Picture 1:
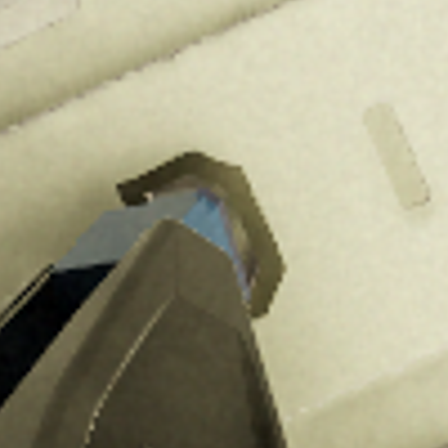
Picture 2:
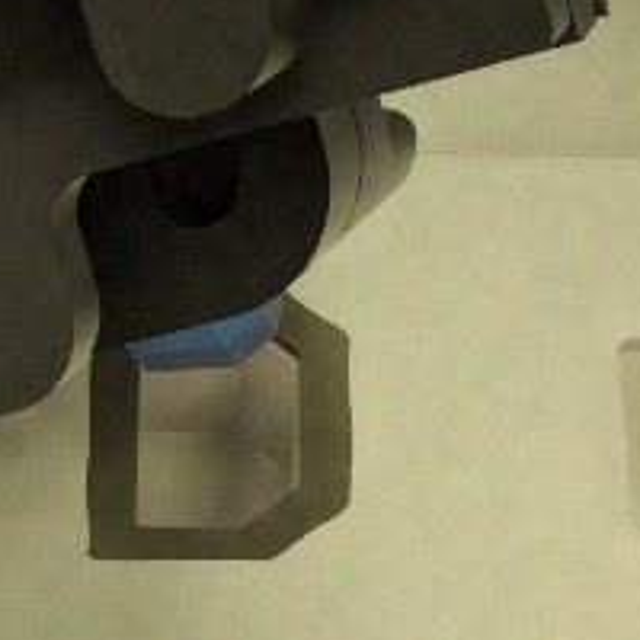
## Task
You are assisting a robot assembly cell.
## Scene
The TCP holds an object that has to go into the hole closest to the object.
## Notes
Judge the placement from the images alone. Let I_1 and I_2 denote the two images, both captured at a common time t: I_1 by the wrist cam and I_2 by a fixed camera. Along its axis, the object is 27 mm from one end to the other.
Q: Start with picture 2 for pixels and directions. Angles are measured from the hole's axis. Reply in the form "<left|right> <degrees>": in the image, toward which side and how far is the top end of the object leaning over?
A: left 22
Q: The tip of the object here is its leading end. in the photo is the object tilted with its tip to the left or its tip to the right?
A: right
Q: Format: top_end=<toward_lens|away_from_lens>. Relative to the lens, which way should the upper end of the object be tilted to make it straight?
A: top_end=away_from_lens
